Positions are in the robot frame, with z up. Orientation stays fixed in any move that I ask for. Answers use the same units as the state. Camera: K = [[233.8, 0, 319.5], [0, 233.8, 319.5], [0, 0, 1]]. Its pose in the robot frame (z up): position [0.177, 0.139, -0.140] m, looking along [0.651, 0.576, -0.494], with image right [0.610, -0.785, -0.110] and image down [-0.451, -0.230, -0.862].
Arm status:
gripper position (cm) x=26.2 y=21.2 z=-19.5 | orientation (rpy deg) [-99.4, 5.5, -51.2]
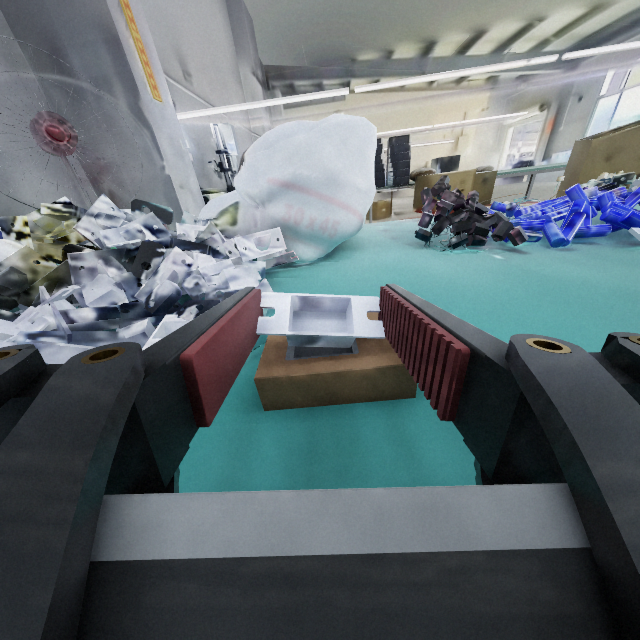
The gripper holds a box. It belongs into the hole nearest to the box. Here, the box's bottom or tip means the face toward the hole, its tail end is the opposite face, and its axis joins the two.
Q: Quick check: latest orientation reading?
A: [-99.4, 5.5, -51.2]

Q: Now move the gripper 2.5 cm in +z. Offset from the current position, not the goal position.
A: x=0.0 y=0.0 z=2.5

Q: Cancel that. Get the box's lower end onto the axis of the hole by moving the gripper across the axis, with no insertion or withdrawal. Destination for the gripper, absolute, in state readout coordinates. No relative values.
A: x=26.3 y=21.2 z=-19.5
